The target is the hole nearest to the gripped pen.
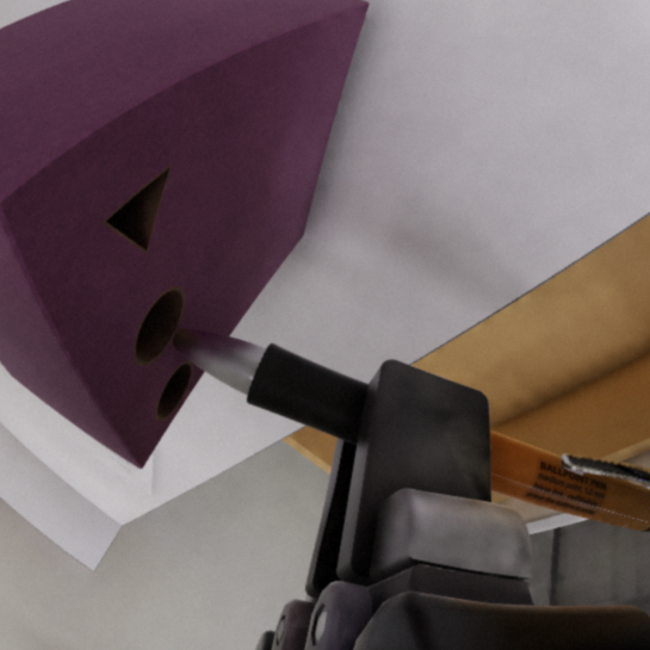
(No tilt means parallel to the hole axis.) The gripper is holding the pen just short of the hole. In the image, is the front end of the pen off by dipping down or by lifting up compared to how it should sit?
down

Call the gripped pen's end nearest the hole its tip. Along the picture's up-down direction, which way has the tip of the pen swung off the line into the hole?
Downward

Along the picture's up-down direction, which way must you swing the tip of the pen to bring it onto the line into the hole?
Upward

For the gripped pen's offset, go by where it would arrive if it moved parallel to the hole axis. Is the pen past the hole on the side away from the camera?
Yes

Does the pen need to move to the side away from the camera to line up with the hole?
No

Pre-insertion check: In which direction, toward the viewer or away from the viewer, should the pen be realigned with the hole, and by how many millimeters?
Toward the viewer, 4.9 mm

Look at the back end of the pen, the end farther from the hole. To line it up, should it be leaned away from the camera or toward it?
Toward it
